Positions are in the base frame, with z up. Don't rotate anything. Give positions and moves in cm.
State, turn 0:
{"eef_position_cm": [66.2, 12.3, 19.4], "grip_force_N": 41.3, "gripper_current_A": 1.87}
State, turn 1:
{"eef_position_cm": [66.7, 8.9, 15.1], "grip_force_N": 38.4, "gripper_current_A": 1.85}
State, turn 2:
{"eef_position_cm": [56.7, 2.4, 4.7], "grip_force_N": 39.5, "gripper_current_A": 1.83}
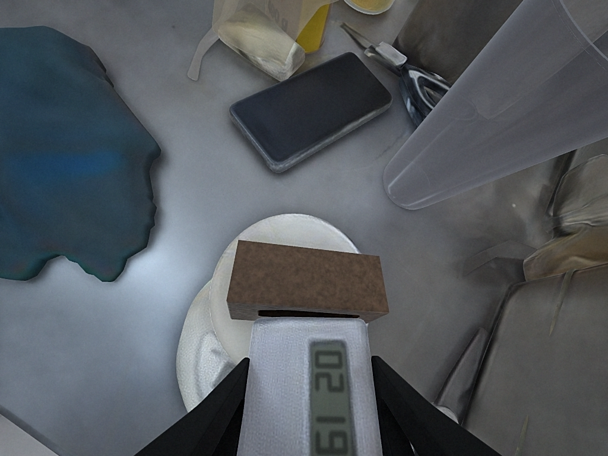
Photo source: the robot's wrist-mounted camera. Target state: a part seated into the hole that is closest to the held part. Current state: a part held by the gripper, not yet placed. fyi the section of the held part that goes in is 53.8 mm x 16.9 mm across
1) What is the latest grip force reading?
39.5 N
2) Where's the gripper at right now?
[56.7, 2.4, 4.7]
